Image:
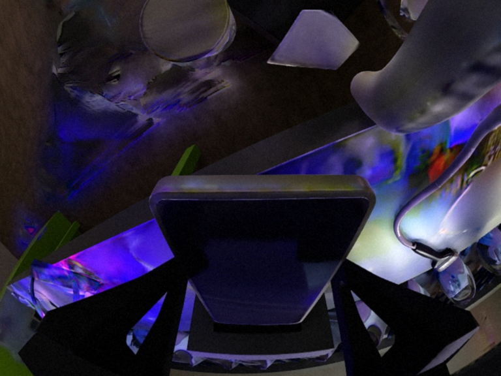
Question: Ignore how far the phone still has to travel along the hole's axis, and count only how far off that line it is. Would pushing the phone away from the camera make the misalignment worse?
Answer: Yes

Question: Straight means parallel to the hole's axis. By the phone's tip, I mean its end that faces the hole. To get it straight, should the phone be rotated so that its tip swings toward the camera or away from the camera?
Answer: Toward the camera

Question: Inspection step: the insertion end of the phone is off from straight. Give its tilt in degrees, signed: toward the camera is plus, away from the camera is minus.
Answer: -5°
